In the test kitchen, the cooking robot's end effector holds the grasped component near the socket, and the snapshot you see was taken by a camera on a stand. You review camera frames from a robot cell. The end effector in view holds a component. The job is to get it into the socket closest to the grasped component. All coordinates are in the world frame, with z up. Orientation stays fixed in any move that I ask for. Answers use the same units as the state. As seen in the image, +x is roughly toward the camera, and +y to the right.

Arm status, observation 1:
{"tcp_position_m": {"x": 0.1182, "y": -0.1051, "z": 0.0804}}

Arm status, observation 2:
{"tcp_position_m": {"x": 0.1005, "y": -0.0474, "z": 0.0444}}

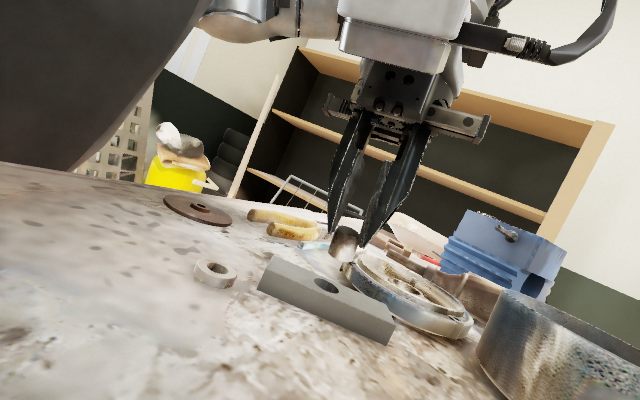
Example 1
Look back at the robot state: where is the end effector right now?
{"x": 0.1005, "y": -0.0474, "z": 0.0444}
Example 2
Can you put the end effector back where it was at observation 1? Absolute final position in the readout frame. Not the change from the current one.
{"x": 0.1182, "y": -0.1051, "z": 0.0804}
